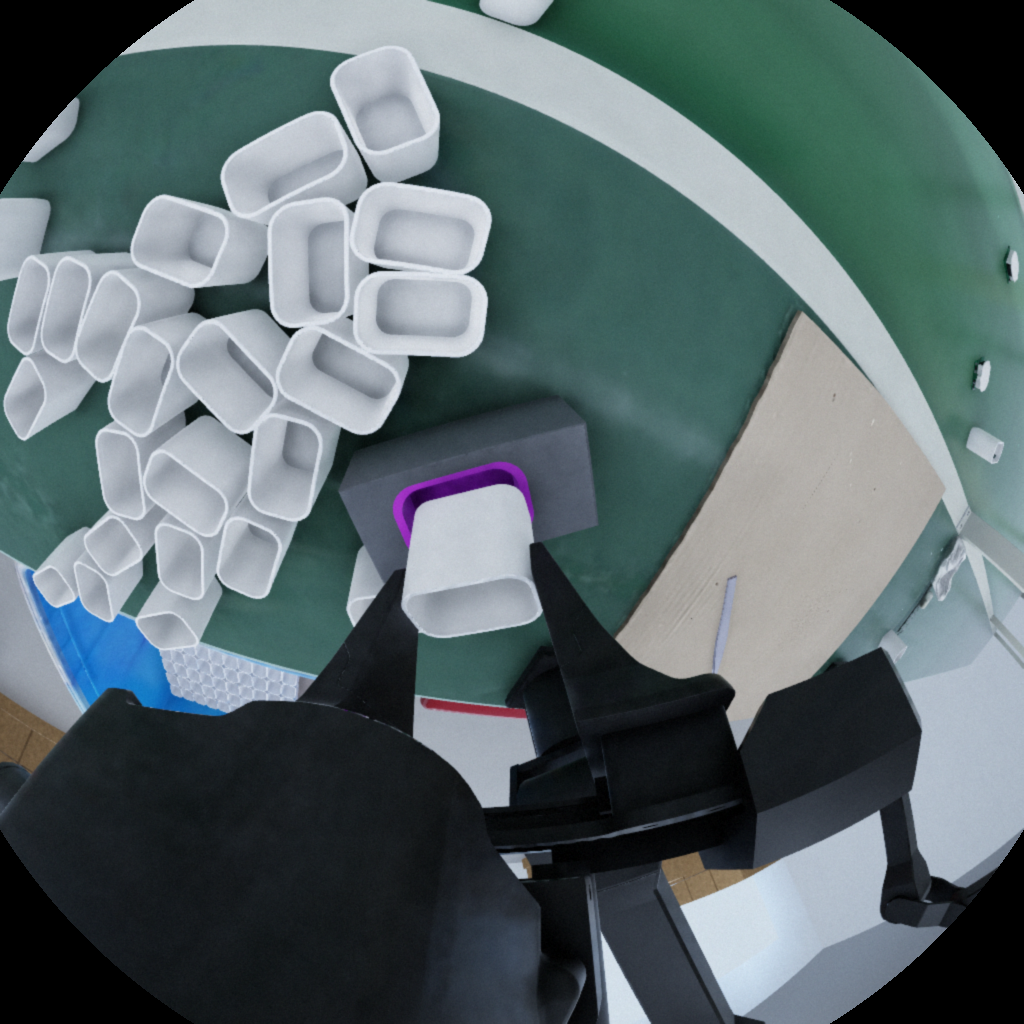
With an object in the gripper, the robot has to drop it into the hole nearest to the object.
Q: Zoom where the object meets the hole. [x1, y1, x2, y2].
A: [380, 360, 660, 640]
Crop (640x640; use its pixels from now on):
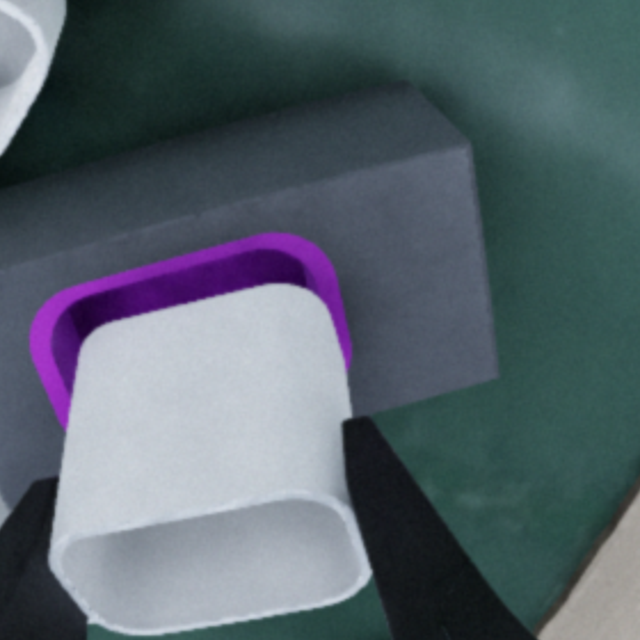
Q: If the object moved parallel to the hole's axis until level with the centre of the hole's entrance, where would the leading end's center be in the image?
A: [209, 346]
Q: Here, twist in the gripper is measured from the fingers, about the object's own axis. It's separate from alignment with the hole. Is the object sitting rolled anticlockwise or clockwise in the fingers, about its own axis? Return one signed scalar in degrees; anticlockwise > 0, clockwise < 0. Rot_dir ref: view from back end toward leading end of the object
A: 1
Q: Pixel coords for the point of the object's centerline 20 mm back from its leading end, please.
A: [211, 452]
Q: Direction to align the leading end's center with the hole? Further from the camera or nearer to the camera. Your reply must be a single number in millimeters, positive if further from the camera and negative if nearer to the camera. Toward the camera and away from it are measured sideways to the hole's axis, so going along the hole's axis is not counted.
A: 1
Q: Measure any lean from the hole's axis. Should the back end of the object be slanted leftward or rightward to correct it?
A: It should be slanted rightward.
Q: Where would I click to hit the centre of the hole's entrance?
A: [193, 351]
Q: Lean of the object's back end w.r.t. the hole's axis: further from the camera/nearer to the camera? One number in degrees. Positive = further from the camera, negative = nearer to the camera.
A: 10
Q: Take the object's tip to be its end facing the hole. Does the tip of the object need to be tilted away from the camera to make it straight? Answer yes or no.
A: yes
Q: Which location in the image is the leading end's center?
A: [212, 362]
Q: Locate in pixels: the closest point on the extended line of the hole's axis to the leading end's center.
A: [195, 367]
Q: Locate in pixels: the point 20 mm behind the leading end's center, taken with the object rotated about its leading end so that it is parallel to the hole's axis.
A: [224, 433]
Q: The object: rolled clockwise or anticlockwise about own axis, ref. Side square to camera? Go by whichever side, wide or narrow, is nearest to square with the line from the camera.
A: anticlockwise
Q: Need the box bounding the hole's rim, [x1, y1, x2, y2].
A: [51, 250, 331, 442]
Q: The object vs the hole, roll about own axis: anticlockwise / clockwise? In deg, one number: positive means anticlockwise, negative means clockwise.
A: 3
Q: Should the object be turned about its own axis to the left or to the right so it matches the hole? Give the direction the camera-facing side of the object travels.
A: right
